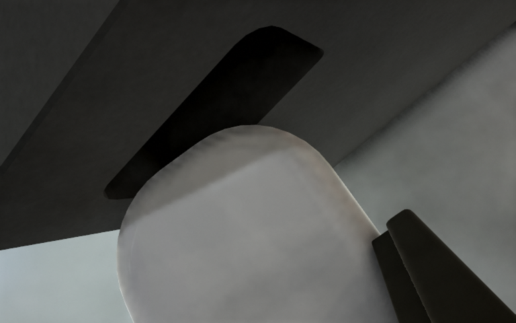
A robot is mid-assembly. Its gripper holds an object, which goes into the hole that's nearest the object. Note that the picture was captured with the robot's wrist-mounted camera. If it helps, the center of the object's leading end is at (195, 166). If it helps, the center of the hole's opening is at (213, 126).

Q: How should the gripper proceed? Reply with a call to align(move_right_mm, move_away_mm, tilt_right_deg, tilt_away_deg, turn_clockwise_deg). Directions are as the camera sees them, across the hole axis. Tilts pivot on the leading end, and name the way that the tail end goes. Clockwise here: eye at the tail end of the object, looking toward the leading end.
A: align(6.7, -4.6, 0, 4, -20)
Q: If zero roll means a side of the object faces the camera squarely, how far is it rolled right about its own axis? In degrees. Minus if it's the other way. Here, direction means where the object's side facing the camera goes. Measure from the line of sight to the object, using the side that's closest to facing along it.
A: -13.9
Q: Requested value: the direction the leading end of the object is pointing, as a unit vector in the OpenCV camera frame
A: [-0.51, -0.78, 0.37]
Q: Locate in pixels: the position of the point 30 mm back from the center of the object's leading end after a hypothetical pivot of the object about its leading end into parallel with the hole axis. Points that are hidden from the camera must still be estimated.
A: (279, 305)
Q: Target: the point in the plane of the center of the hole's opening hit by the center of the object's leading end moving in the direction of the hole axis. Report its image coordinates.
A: (188, 153)
